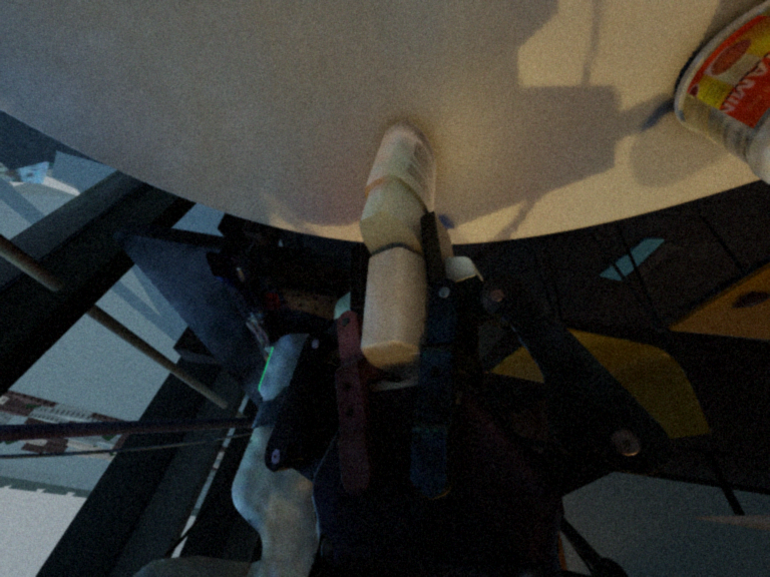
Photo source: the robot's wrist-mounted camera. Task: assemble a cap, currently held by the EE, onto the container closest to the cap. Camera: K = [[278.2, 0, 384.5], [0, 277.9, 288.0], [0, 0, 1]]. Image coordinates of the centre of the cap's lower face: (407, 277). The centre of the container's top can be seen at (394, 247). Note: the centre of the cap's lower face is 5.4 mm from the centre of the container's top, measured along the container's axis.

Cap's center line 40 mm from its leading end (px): (407, 356)
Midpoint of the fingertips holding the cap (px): (399, 239)
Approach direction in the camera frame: [0.14, -0.75, 0.64]
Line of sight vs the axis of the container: 42°
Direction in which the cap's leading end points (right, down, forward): [0.05, -0.84, 0.53]
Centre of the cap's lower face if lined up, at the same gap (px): (392, 255)
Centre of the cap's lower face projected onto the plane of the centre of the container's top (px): (408, 269)

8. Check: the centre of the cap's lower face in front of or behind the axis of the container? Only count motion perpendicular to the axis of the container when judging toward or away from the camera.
Behind

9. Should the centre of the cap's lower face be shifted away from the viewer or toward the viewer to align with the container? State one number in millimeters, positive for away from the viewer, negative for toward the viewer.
-13.2

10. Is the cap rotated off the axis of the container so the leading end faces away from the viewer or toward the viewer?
Toward

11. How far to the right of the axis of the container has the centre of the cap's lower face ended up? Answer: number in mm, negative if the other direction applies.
8.6

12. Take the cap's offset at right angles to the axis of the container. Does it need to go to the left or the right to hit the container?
left

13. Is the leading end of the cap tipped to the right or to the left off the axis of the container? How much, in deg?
Left, 5°

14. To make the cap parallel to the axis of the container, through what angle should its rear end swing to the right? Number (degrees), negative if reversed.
-5
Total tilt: 10°
